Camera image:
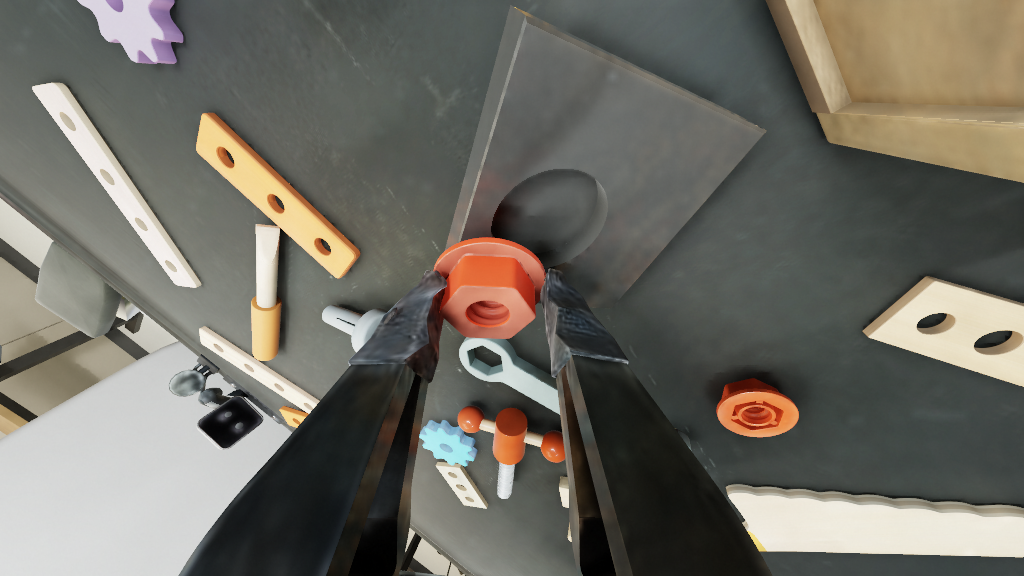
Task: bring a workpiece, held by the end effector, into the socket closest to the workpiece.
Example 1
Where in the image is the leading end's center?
(490, 279)
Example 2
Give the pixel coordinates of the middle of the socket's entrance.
(550, 225)
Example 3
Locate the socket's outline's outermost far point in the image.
(558, 264)
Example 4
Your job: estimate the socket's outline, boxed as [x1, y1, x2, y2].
[491, 168, 607, 268]
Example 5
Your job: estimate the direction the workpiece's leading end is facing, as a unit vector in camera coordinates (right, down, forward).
[0.00, -0.75, 0.66]
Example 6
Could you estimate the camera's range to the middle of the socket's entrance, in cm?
10.0 cm
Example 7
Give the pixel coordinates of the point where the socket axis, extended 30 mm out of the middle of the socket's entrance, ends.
(584, 297)
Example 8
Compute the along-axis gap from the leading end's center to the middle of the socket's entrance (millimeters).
9.7 mm
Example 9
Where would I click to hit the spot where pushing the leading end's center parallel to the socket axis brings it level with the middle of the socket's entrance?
(485, 258)
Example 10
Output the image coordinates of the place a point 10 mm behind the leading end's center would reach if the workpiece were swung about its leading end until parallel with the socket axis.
(495, 304)
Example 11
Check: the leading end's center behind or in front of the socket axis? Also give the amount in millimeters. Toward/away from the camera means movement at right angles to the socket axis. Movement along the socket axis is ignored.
Behind, 4.1 mm
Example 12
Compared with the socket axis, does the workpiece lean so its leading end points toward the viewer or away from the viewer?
Away
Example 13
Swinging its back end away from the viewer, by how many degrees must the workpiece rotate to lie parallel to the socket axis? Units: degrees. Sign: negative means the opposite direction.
3
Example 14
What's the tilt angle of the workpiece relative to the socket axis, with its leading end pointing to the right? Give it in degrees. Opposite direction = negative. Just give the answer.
12
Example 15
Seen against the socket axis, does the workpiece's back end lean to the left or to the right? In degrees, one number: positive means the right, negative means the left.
-12
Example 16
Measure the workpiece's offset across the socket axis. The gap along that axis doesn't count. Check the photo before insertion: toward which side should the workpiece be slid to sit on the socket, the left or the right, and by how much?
The right, 23.2 mm
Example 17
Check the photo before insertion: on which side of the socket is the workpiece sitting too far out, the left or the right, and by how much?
The left, 23.2 mm
